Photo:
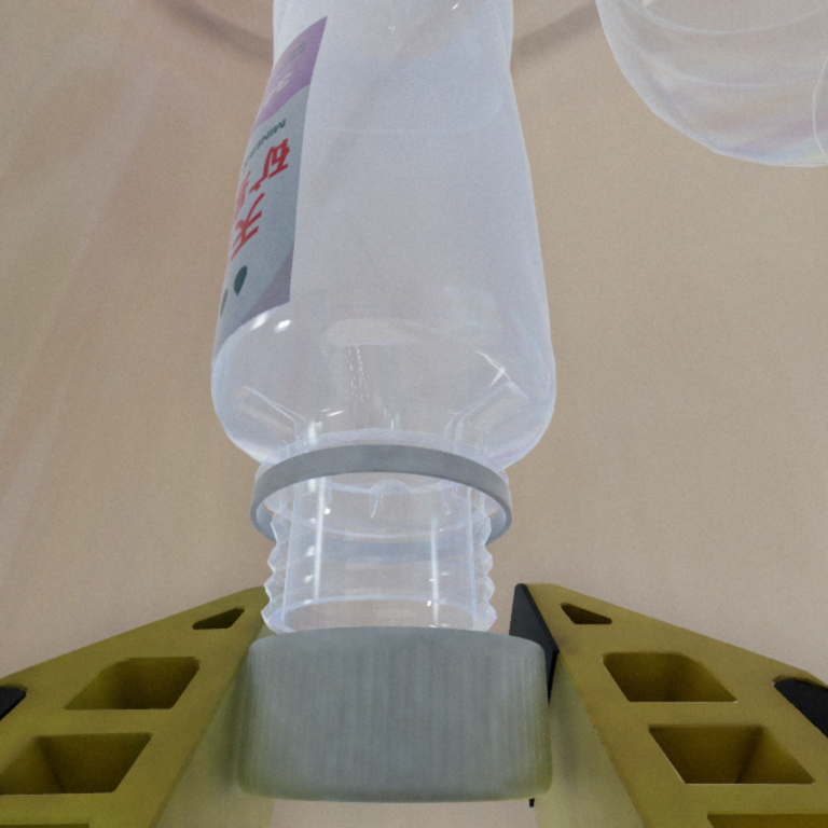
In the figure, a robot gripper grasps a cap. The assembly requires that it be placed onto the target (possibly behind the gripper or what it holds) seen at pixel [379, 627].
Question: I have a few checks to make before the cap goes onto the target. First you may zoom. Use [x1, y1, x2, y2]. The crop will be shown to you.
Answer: [110, 328, 610, 828]
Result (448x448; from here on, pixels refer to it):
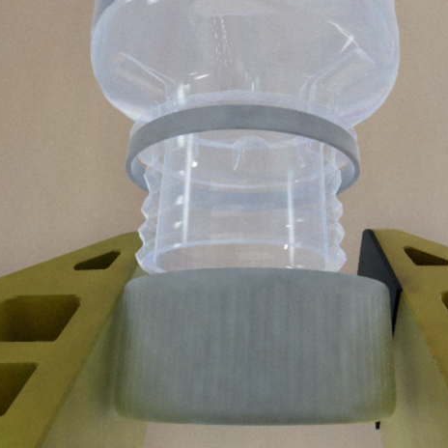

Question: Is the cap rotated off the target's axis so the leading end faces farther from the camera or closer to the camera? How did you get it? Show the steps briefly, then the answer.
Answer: If it were straight, the cap would be seen about 80° from end-on
It's seen about 82° from end-on
Its rear end leans 82 - 80 = 2° farther from the camera, so its leading end points closer to the camera
=> closer

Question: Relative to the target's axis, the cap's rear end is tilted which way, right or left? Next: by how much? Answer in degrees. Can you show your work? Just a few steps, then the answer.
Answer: Leading end at (257, 290)
10 mm back along its center line: (255, 374)
If it were straight, that would be at (256, 374)
The difference has a component of 0.7 px left
At about 7.94 px/mm, that's 0.7 / 7.94 = 0.1 mm
Its rear end leans asin(0.1 / 10) = 1° that way, so its leading end points right
=> left, 1°

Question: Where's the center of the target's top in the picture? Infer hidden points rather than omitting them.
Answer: (241, 268)

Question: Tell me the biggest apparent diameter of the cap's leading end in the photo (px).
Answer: 263 px

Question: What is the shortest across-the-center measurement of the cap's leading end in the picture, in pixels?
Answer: 39 px

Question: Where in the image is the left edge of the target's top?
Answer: (135, 267)

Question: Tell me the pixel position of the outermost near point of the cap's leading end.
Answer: (259, 267)

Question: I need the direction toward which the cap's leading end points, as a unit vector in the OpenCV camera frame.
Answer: [0.01, -0.88, 0.47]

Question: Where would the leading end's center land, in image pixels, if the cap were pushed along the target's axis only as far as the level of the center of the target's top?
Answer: (257, 267)
